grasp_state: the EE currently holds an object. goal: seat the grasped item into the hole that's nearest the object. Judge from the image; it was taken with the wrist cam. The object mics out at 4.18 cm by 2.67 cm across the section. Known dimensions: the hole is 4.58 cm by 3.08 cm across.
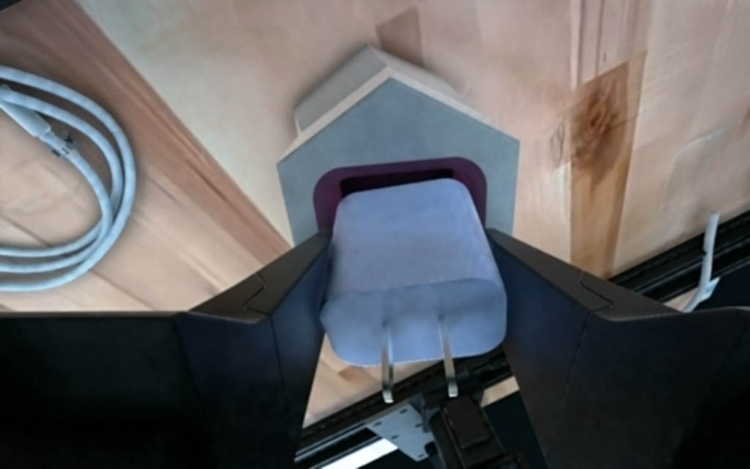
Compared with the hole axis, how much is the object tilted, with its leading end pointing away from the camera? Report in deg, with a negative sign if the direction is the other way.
-9
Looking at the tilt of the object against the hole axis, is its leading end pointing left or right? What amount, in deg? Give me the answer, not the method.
2 degrees right
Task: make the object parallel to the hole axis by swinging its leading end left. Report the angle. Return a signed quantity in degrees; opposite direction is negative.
2
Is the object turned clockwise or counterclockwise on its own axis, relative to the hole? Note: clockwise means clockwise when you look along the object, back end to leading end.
Counterclockwise
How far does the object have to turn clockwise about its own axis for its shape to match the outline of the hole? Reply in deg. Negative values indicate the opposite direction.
5
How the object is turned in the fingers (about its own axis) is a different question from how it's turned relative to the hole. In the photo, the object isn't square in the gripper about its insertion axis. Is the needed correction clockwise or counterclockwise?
Clockwise
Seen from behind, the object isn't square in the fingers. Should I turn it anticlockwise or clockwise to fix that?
clockwise
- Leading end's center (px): [404, 221]
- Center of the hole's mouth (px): [400, 217]
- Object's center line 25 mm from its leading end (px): [409, 274]
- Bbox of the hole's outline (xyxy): [328, 168, 470, 260]
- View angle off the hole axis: 25 degrees
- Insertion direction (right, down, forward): [0.01, -0.46, 0.89]
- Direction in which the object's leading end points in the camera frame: [0.01, -0.60, 0.80]
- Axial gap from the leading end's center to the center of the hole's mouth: 3.7 mm
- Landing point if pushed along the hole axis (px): [404, 216]
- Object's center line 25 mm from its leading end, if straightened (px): [410, 262]
